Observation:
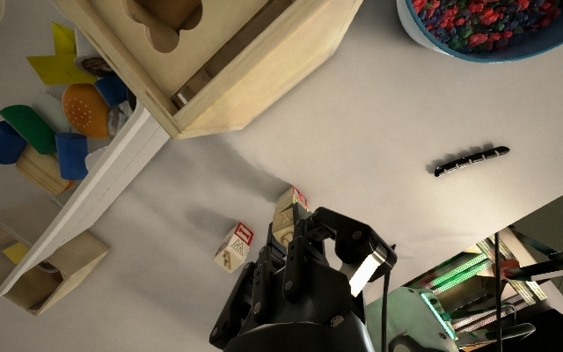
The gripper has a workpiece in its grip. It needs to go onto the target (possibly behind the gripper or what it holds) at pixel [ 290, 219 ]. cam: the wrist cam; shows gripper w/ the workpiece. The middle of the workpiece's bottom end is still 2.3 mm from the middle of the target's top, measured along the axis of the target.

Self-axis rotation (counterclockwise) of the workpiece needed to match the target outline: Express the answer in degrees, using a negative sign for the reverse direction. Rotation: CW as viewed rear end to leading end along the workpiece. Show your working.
Across its leading end, its midline runs from (279, 225) to (303, 215)
Matched to the target, that would run from (281, 228) to (301, 212)
So it's rolled about 14° clockwise
=> 14
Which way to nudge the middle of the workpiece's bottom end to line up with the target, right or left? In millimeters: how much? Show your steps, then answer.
Leading end at (291, 220), target at (290, 219)
Gap along the axis ≈ 2.3 mm
Pushed straight on, it lands at (291, 219)
Its miss has a component of 0.2 px right
Scale that way ≈ 0.88 px/mm
Offset = 0.2 / 0.88 = 0.2 mm
=> Left, 0.2 mm
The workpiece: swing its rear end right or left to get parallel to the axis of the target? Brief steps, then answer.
Leading end at (291, 220)
30 mm back along its center line: (292, 238)
If it were straight, that would be at (290, 236)
The difference has a component of 2.4 px right
At about 1.03 px/mm, that's 2.4 / 1.03 = 2.3 mm
Its rear end leans asin(2.3 / 30) = 4° that way, so its leading end points left
=> Left
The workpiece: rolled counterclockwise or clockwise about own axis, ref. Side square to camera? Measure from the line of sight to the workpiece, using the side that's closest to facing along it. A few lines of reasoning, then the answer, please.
Across its leading end, its midline runs from (279, 225) to (303, 215)
Square to the camera, that would run from (277, 221) to (304, 219)
So it's rolled about 23° counterclockwise
=> Counterclockwise
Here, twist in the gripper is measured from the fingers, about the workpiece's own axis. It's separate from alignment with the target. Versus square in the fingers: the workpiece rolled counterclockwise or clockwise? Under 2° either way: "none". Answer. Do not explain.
Clockwise
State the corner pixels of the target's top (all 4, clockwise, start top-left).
(272, 218), (292, 202), (310, 221), (289, 235)
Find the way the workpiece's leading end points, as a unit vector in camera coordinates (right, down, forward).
[0.01, -0.34, 0.94]
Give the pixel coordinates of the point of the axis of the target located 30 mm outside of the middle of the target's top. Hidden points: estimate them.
(289, 235)
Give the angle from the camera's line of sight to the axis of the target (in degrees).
30°
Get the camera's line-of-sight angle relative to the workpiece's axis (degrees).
34°
